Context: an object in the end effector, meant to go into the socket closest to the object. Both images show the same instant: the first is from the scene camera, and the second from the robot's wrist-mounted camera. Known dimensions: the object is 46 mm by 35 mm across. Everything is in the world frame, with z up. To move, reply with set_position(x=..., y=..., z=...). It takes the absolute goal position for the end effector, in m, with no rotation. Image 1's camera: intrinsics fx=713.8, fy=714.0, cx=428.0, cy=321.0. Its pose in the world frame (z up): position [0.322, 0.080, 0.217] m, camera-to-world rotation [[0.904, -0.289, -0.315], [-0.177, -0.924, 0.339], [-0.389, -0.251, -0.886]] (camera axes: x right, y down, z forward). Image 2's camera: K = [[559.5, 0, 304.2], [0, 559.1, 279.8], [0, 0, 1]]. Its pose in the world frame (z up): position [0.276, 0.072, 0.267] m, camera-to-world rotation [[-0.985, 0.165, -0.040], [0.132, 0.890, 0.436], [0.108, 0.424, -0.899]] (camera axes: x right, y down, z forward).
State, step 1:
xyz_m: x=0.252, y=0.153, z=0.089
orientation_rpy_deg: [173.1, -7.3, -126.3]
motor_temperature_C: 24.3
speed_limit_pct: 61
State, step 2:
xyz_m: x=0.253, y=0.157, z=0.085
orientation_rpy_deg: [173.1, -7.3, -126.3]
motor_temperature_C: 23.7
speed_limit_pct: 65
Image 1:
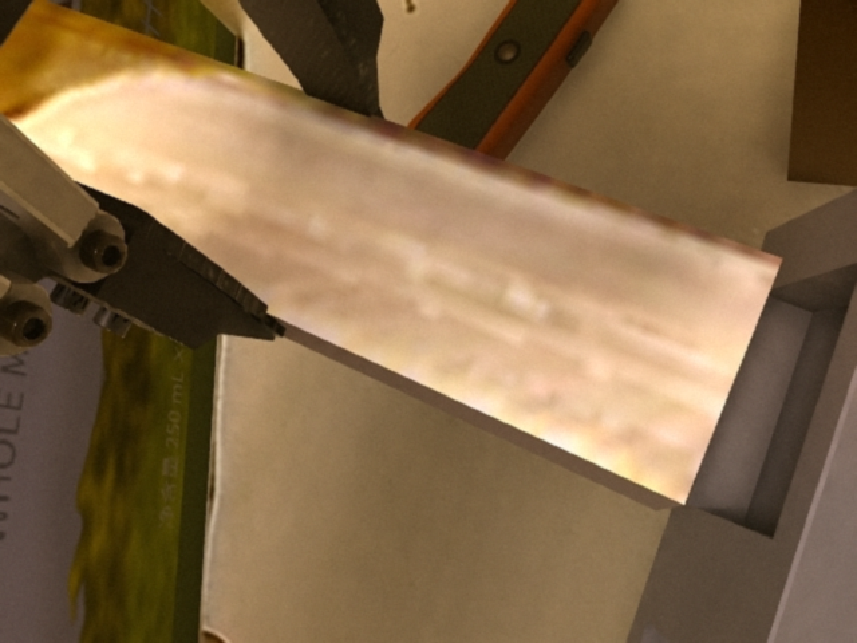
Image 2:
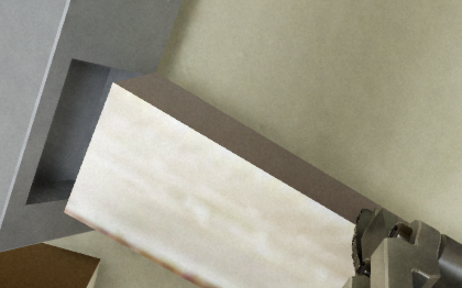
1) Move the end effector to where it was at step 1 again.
set_position(x=0.252, y=0.153, z=0.089)
